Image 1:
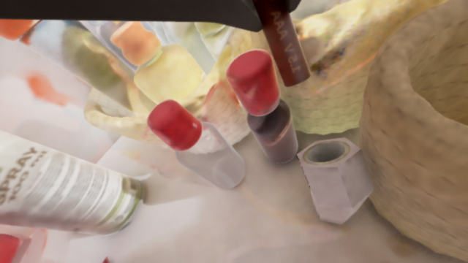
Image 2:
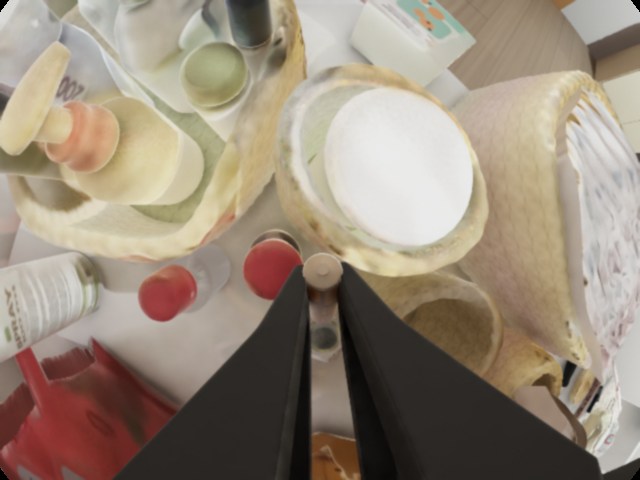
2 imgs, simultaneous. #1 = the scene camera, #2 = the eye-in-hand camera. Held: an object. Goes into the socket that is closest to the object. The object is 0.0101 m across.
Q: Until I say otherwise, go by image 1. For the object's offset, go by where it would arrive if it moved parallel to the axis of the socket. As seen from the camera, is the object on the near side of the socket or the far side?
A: far
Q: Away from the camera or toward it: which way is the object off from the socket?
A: away
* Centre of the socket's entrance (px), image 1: [324, 152]
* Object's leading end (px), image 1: [298, 81]
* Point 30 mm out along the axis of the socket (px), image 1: [299, 84]
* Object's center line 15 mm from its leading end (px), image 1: [283, 43]
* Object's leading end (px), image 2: [322, 312]
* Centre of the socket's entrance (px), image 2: [323, 335]
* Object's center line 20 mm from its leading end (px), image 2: [322, 297]
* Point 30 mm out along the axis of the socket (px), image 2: [323, 320]
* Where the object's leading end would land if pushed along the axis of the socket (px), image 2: [323, 329]
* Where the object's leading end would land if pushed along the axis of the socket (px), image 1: [323, 148]
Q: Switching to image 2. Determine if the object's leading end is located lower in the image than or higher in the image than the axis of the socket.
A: Higher
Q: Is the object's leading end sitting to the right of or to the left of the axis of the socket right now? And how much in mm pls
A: 0 mm
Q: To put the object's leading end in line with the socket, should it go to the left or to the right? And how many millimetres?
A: 0 mm
